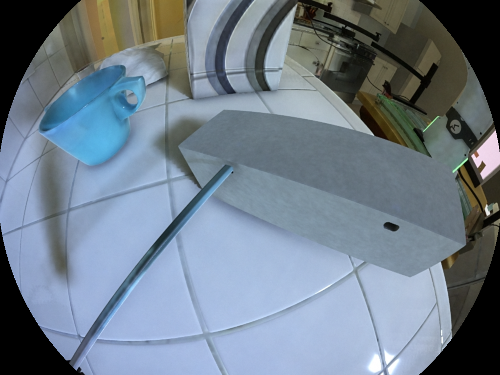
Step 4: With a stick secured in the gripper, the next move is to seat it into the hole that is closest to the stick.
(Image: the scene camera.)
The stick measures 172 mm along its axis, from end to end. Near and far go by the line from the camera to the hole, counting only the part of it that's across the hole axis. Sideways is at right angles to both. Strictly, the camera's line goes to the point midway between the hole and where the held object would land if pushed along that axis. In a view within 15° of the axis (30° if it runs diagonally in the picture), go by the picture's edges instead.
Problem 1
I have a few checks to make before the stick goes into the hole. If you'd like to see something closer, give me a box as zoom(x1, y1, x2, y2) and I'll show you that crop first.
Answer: zoom(160, 130, 260, 230)
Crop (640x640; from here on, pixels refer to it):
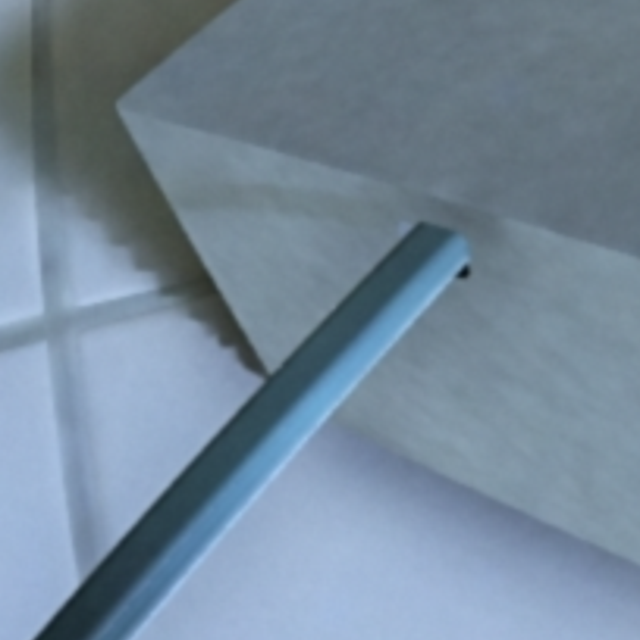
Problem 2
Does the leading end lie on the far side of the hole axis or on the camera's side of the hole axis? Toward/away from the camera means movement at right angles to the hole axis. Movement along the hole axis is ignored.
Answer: Camera's side
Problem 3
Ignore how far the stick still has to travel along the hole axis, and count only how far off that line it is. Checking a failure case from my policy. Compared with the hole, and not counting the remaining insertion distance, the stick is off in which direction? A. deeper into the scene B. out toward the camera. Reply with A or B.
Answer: B
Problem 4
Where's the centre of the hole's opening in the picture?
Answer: (433, 250)
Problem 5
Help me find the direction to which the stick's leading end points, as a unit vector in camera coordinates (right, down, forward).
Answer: [0.53, -0.68, 0.51]
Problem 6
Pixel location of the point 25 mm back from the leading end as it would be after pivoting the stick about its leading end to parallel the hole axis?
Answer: (191, 527)
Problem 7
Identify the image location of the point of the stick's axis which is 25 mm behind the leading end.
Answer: (187, 519)
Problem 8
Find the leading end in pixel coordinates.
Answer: (443, 241)
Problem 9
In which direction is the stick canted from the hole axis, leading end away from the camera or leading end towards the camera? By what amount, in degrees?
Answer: Away, 3°
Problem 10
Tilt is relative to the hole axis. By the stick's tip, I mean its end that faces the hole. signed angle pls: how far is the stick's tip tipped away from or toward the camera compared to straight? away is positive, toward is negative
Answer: +3°
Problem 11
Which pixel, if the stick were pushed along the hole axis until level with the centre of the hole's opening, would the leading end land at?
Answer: (461, 221)
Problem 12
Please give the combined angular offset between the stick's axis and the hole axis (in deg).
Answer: 3°
